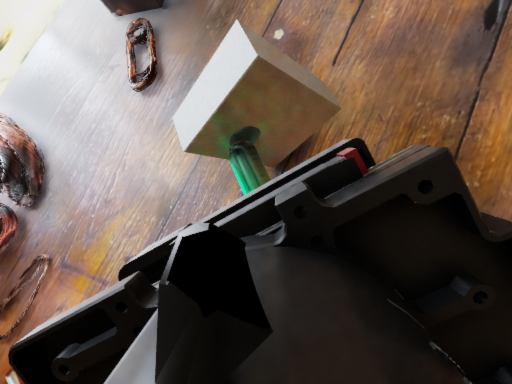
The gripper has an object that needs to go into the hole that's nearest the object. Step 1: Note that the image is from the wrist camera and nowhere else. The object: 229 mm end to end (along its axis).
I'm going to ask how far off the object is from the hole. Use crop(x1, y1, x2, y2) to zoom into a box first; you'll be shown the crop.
crop(190, 100, 290, 200)
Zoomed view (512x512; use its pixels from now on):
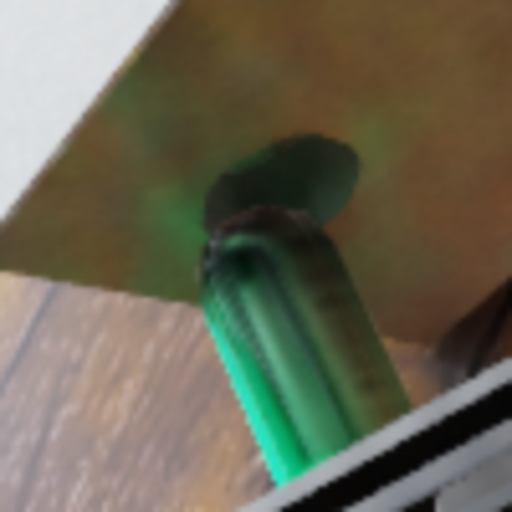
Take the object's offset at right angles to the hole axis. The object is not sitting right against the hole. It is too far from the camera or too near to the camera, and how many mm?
Too far from the camera, by 2 mm.
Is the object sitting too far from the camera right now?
Yes
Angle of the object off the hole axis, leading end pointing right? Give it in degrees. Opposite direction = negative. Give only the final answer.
-1
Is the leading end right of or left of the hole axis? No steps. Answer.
Left
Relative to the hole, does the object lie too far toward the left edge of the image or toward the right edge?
It lies too far toward the left edge.
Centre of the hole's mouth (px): x=281, y=195
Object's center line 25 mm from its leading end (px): x=322, y=394
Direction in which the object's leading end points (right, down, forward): [-0.38, -0.85, 0.36]
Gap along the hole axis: 1 mm
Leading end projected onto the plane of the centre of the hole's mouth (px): x=243, y=222
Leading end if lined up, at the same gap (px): x=285, y=202
